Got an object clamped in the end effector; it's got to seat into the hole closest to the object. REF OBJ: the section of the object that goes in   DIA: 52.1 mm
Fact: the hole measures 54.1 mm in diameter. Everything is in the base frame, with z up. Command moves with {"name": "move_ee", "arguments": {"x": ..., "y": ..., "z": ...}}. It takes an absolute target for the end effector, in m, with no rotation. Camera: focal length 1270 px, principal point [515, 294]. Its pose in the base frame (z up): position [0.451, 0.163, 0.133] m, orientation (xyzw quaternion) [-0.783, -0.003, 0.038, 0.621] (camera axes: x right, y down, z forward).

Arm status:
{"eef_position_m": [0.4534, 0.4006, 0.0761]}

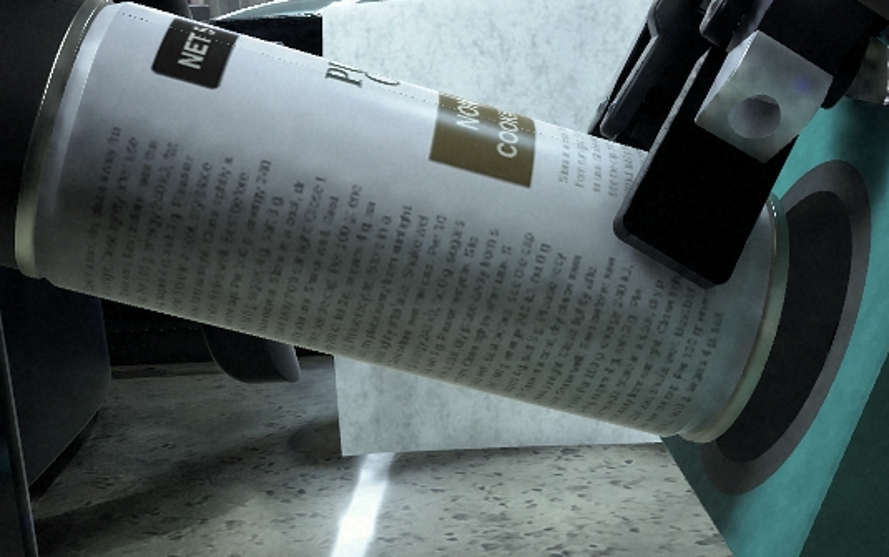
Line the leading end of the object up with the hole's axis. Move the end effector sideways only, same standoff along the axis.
{"name": "move_ee", "arguments": {"x": 0.4556, "y": 0.3924, "z": 0.0782}}
